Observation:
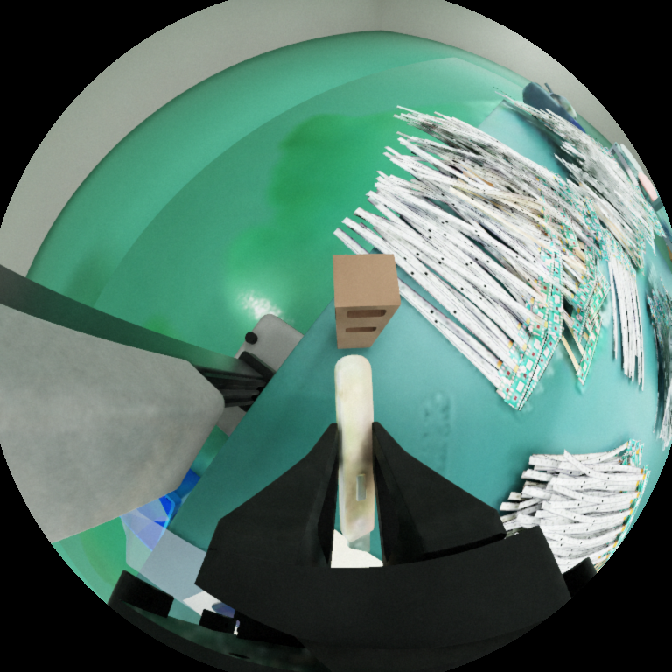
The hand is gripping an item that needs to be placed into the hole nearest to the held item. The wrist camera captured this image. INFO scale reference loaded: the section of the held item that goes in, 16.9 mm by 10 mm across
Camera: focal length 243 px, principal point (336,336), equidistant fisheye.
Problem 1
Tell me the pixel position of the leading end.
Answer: (352,355)

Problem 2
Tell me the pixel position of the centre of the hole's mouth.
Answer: (366,313)

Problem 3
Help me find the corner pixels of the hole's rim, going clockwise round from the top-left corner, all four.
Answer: (347,310), (387,309), (383,316), (346,318)

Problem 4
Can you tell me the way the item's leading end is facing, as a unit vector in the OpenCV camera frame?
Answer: [-0.03, -0.98, 0.21]

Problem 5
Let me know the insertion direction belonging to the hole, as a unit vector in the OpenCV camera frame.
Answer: [-0.04, -0.98, 0.21]

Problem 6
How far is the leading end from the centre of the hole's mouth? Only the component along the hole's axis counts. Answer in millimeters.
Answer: 19.4 mm

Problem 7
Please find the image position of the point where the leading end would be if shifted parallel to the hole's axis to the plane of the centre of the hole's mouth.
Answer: (350,316)

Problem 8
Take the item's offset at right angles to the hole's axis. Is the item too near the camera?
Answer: No

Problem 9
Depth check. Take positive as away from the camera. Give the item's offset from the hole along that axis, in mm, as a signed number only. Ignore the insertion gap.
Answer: +3.4

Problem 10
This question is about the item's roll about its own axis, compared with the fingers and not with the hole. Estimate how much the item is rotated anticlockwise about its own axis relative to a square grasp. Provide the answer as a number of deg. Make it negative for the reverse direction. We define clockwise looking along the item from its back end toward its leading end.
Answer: -23

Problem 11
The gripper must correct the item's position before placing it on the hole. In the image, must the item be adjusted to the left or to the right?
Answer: To the right

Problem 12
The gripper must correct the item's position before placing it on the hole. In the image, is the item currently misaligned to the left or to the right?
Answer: To the left

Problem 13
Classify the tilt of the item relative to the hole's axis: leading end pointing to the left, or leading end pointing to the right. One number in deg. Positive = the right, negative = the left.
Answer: 0

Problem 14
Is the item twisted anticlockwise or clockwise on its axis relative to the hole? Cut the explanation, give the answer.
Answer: Clockwise

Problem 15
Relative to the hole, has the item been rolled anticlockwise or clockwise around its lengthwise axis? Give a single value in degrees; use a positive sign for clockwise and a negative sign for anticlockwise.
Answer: 20
